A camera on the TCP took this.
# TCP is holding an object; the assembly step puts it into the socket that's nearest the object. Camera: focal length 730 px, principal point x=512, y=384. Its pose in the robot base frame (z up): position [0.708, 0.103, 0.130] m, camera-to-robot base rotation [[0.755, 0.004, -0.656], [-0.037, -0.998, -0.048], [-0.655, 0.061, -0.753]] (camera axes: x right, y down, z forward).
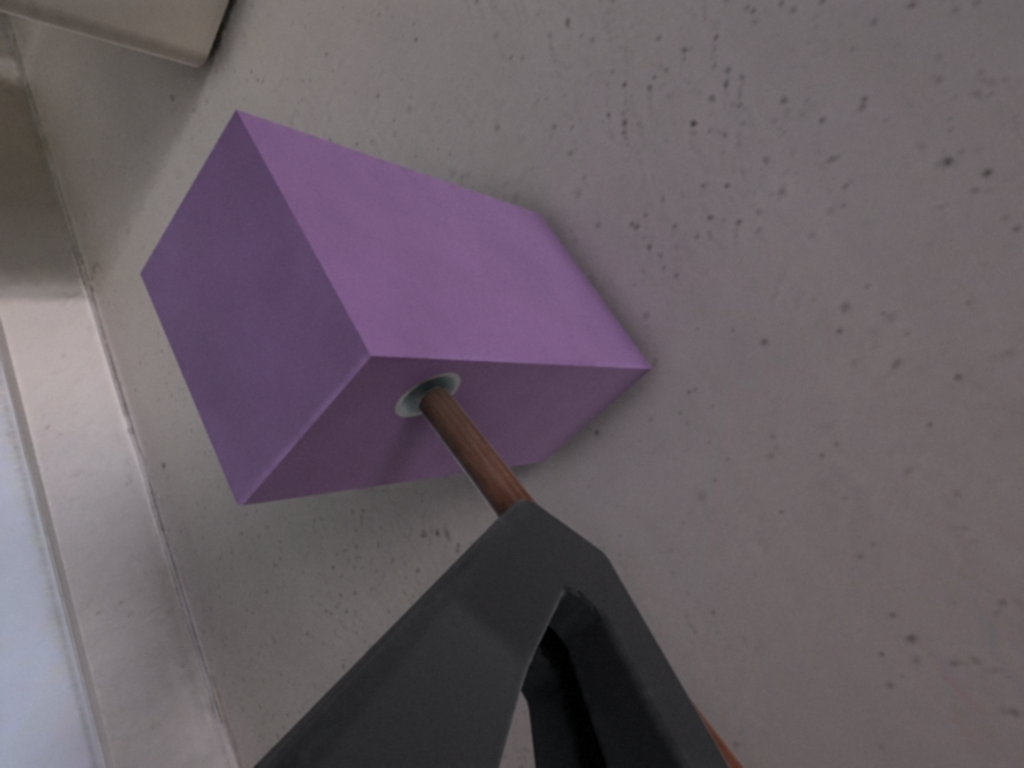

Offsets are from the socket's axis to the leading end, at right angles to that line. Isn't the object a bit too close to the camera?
Yes

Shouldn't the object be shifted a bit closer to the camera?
No

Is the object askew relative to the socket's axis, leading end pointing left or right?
left

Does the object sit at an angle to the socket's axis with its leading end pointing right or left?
left

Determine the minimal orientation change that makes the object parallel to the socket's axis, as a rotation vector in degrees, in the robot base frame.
[-5, -4, -4]

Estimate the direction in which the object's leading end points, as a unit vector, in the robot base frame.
[-0.66, 0.74, 0.11]

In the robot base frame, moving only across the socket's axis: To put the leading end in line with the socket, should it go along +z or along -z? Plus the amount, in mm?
-z, 0.5 mm

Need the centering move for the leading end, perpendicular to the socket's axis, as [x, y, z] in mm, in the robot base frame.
[-0.5, -0.4, -0.5]

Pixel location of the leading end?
x=430, y=395

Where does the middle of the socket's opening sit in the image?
x=428, y=395

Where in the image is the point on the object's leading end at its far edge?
x=433, y=401

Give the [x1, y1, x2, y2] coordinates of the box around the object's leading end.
[415, 383, 444, 406]

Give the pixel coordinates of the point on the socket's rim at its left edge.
x=401, y=410

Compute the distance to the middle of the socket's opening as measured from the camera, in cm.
10.4 cm

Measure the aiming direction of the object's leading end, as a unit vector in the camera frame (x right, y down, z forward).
[-0.60, -0.74, 0.32]

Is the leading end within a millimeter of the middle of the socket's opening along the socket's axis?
yes

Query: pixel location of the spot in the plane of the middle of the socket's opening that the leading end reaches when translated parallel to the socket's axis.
x=428, y=392

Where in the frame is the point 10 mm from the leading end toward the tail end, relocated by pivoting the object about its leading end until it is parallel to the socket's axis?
x=463, y=454
